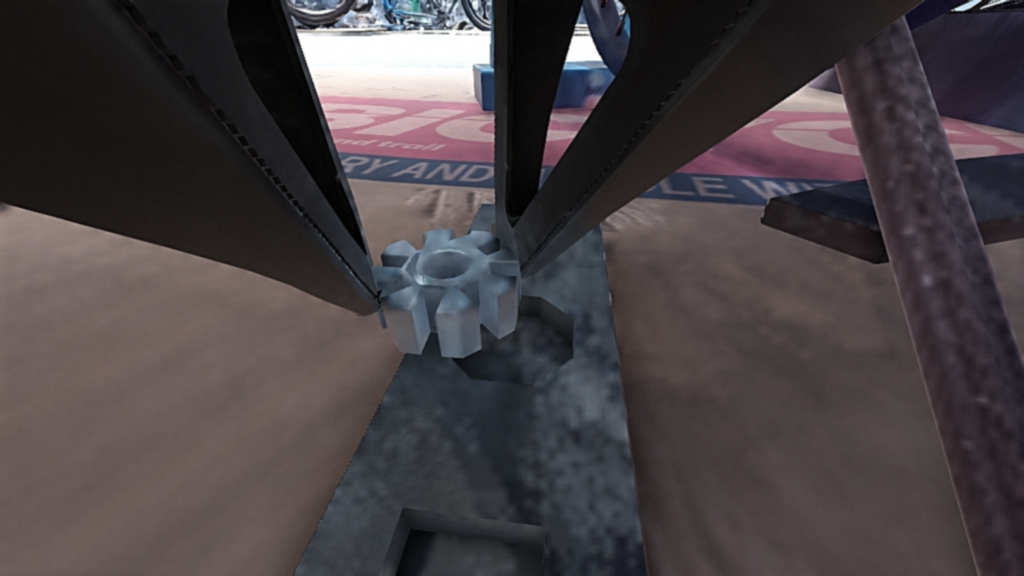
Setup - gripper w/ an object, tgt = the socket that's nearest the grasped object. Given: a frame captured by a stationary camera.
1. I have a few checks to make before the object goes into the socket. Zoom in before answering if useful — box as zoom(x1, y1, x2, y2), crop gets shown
zoom(300, 110, 730, 540)
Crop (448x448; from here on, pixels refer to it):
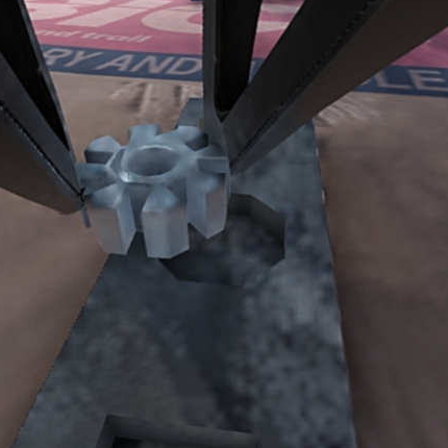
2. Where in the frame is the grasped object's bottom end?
[158, 205]
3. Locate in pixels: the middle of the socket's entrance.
[219, 231]
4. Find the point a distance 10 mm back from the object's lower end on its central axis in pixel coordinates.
[153, 168]
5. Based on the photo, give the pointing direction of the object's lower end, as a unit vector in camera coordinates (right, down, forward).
[0.00, 0.80, 0.60]
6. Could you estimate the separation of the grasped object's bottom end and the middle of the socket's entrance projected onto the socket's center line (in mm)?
9.5 mm
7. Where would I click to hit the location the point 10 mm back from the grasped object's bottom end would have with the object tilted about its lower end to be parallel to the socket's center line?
[152, 167]
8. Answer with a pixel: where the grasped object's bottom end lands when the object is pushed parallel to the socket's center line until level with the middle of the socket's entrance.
[162, 238]
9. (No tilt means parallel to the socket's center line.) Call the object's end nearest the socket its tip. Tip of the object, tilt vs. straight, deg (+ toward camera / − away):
-3°
